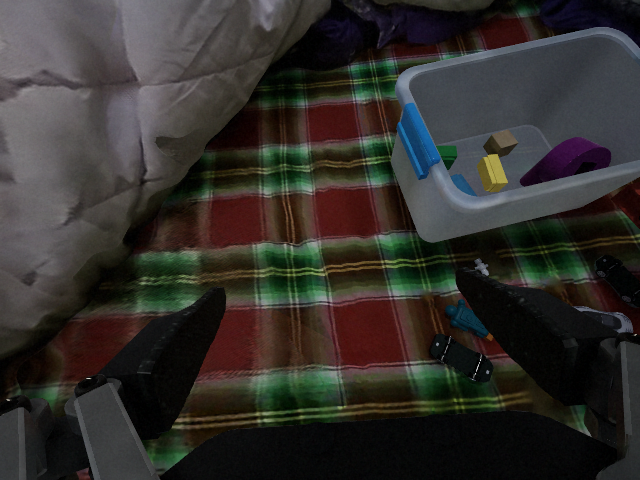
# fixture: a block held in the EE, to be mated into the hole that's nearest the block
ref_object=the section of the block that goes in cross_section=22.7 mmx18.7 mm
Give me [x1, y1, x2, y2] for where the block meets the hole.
[520, 140, 640, 260]
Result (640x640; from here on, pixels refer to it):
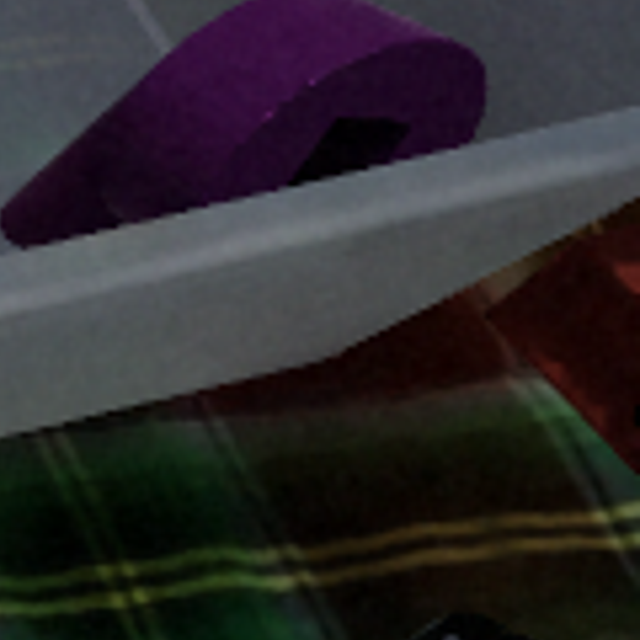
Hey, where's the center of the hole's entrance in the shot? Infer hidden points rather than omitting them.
[337, 172]
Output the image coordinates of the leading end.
[575, 265]
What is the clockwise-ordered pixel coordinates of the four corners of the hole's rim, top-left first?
[337, 117], [418, 120], [338, 223], [259, 222]
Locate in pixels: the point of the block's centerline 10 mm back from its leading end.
[616, 305]
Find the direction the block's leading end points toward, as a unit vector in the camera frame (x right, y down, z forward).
[-0.23, -0.84, 0.50]
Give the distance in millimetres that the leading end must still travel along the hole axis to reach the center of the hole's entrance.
51.3 mm
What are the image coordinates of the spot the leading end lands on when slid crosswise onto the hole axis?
[558, 298]
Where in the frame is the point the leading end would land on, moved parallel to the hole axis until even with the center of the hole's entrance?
[348, 141]
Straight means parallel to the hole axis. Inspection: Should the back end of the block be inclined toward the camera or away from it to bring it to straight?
The back end should be inclined 13° toward the camera.
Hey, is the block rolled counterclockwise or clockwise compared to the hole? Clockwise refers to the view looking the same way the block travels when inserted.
Counterclockwise
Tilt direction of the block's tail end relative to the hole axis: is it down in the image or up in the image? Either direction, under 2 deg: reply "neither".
Down
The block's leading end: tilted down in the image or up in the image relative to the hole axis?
Up
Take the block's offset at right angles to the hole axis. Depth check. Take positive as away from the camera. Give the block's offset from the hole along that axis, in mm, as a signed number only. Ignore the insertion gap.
-5.2
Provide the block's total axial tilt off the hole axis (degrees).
19 deg
